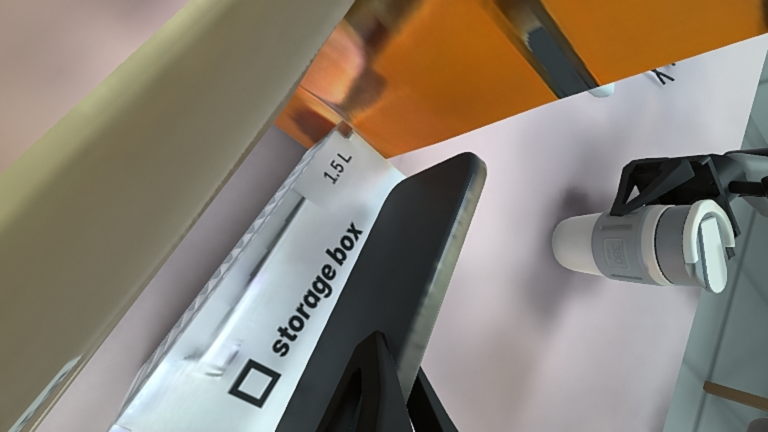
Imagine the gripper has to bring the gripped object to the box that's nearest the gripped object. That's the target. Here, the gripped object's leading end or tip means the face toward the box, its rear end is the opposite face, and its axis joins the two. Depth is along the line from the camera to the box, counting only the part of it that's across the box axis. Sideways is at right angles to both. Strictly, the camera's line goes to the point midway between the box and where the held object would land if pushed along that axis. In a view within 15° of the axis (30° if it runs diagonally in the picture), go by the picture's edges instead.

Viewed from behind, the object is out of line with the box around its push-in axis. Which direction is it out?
Counterclockwise
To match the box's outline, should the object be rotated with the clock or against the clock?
with
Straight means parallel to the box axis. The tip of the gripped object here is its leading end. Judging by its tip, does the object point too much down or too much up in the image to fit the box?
down
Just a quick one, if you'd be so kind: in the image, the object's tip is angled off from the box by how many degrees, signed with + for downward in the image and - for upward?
+7°
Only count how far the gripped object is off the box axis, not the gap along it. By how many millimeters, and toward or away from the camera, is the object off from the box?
8 mm away from the camera.
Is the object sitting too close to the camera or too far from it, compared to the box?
Too far
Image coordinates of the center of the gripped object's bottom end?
(339, 312)
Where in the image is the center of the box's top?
(311, 299)
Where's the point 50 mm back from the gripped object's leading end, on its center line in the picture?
(385, 321)
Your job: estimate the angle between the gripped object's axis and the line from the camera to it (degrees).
23°
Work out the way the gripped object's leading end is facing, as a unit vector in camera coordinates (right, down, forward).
[-0.49, 0.16, 0.86]
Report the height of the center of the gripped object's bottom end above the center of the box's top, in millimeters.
29 mm
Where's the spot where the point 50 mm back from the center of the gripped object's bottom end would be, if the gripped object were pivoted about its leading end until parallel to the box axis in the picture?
(378, 335)
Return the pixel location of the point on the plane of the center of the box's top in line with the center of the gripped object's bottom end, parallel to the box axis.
(324, 303)
